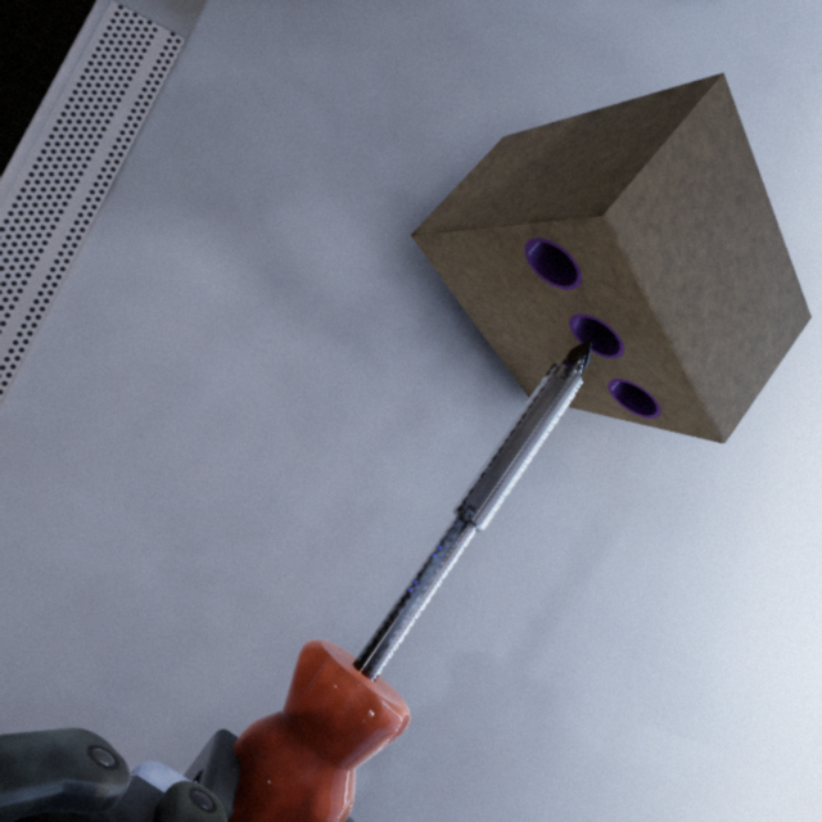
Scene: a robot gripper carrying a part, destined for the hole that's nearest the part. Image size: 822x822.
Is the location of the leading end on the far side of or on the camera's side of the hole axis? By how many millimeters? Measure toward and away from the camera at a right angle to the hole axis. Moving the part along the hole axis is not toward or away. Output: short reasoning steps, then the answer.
Leading end at (590, 341), hole at (596, 336)
Gap along the axis ≈ 5.3 mm
Pushed straight in, it lands at (601, 327)
Its miss has a component of 10.2 px towards the camera
Scale that way ≈ 1.86 px/mm
Offset = 10.2 / 1.86 = 5.5 mm
Final answer: Camera's side, 5.5 mm
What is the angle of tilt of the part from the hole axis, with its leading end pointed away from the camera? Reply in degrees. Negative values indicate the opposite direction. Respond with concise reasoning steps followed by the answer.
If it were straight, the part would be seen about 62° from end-on
It's seen about 64° from end-on
Its tail end leans 64 - 62 = 2° away from the camera, so its leading end points towards the camera
Final answer: -2
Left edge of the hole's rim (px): (574, 320)
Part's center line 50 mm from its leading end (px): (486, 493)
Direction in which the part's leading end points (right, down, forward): [0.58, -0.79, 0.21]
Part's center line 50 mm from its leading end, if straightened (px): (476, 483)
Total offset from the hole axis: 5.5 mm
